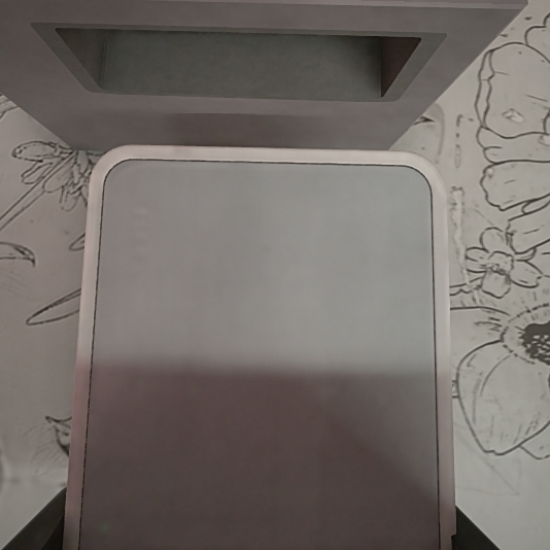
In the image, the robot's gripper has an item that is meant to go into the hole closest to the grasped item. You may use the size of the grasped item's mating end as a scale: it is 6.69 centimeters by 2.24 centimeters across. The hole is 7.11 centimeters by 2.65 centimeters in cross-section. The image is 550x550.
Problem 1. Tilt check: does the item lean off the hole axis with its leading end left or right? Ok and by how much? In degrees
1 deg left
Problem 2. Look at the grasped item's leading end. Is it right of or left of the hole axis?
right
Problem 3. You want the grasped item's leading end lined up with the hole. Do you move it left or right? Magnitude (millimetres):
7 mm left
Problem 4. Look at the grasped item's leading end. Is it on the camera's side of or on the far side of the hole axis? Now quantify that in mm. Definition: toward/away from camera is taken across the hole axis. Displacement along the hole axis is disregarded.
0 mm
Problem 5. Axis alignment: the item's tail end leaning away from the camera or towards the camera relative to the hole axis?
away
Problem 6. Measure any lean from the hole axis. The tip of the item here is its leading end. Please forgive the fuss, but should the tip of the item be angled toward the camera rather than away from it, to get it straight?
No
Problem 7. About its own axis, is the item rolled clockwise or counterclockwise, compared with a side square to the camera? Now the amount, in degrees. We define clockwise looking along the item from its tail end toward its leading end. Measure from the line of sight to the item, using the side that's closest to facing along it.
2 deg clockwise
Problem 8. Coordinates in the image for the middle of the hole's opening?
[238, 68]
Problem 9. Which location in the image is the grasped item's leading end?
[265, 161]
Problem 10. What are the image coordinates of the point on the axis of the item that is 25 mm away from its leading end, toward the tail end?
[262, 279]
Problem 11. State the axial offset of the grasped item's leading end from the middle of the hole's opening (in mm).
21
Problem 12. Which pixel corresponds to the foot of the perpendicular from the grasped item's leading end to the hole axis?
[233, 160]
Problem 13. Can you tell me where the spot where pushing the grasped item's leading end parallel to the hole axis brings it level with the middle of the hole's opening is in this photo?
[269, 68]
